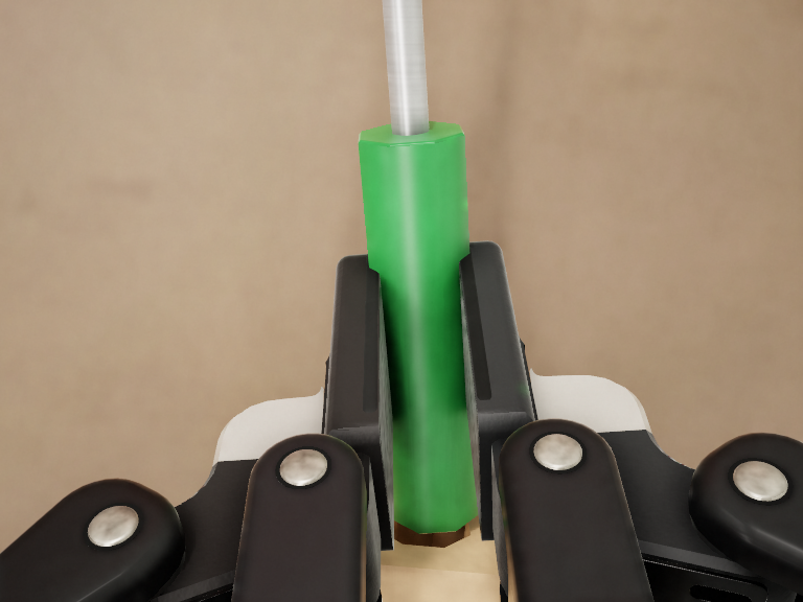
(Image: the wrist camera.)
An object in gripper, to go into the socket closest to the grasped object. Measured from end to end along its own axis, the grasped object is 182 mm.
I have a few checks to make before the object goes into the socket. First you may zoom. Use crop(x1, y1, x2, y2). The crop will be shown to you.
crop(230, 162, 670, 602)
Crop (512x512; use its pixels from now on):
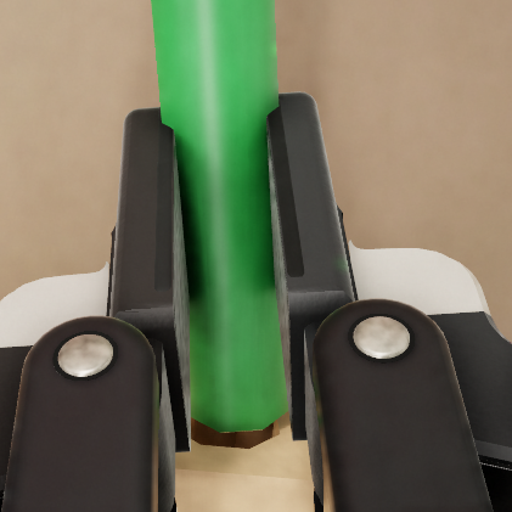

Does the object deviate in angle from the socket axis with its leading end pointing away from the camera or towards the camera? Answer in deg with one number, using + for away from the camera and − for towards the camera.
+8

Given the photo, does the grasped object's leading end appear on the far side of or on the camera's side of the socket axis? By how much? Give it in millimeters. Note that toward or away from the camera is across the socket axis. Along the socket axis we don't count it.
1 mm to the far side

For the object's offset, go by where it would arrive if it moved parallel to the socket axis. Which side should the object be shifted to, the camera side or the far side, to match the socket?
The camera side, 1 mm.

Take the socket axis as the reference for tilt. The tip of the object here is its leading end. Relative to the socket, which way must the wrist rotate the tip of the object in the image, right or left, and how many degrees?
Left, 9 degrees

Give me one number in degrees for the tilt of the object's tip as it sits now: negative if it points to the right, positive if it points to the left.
-9°
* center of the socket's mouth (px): (222, 417)
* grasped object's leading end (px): (238, 401)
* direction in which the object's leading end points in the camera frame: [0.07, 0.92, 0.38]
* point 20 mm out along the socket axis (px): (239, 281)
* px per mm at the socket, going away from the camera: 3.6
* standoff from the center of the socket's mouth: 2 mm
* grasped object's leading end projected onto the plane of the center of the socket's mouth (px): (236, 416)
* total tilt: 12°
